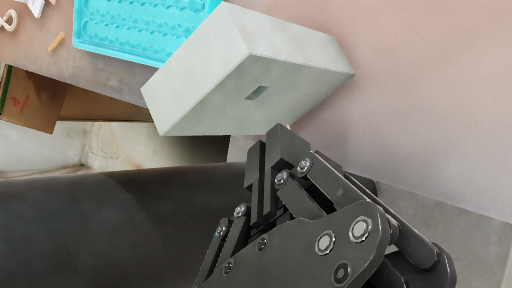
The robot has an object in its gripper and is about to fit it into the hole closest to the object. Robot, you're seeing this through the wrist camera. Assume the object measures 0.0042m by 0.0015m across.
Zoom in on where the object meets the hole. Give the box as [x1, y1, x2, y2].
[230, 80, 330, 180]
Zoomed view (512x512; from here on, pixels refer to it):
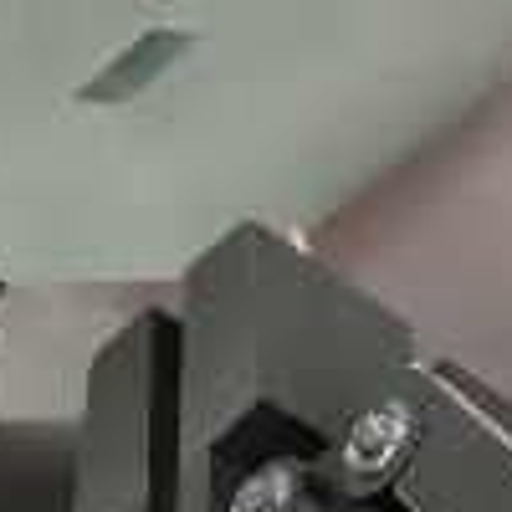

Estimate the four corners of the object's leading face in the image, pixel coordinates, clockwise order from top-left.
(249, 252), (292, 224), (304, 231), (261, 260)

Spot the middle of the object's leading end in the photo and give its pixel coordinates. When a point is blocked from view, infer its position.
(276, 242)

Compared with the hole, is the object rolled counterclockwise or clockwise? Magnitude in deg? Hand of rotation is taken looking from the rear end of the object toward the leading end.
Can't tell exactly from this view: probably between 40° clockwise and 3° counterclockwise. A closer look or another angle would help.

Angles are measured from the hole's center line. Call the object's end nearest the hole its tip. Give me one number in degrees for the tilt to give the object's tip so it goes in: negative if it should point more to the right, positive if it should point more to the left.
+10°

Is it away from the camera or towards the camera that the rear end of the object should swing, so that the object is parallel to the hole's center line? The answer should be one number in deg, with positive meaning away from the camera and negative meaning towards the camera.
20

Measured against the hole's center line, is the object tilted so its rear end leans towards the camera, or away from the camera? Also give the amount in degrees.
Towards, 20°

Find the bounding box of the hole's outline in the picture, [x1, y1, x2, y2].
[69, 28, 205, 104]

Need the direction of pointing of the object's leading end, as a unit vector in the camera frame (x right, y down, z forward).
[-0.17, -0.79, 0.59]

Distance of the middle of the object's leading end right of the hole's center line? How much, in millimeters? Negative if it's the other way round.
3.3

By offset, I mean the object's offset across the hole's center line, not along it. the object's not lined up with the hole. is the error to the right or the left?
to the right

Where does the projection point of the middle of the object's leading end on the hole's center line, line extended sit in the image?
(225, 238)

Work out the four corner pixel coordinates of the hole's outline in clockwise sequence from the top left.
(69, 99), (152, 28), (205, 34), (123, 104)

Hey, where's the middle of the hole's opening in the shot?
(137, 67)

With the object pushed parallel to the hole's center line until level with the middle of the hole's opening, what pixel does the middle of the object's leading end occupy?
(191, 76)

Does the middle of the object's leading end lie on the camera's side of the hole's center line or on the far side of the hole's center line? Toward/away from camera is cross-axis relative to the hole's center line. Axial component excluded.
Far side

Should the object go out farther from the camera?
No

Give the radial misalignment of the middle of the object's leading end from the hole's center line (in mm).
7.3 mm
